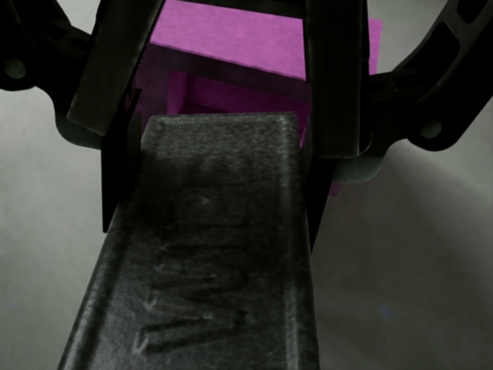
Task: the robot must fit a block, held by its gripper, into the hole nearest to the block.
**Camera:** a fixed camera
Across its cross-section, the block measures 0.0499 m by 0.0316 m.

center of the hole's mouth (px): [234, 122]
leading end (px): [225, 151]
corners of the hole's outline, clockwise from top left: [168, 68], [312, 103], [294, 171], [166, 138]
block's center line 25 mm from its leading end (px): [220, 193]
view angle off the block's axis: 32°
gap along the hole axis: 12 mm
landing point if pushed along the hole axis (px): [233, 130]
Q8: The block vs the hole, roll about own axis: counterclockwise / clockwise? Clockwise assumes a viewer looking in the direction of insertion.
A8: counterclockwise
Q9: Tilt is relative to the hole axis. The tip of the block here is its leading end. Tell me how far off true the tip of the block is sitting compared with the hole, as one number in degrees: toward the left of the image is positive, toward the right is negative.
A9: 7°
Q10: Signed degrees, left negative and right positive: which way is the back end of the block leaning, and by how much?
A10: +7°
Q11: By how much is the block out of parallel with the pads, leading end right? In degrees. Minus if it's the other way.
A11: 0
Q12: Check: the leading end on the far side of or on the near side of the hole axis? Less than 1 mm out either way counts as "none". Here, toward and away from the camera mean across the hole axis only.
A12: far side
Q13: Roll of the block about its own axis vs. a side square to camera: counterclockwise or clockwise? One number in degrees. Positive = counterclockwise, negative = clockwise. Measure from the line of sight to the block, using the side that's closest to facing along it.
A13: +10
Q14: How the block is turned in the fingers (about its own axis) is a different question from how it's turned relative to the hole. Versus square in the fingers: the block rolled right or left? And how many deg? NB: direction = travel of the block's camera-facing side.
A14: left, 11°
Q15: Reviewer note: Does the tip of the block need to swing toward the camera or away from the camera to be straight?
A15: The tip needs to swing 13° toward the camera.
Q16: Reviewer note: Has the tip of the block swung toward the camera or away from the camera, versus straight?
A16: The tip has swung 13° away from the camera.
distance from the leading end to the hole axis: 4 mm
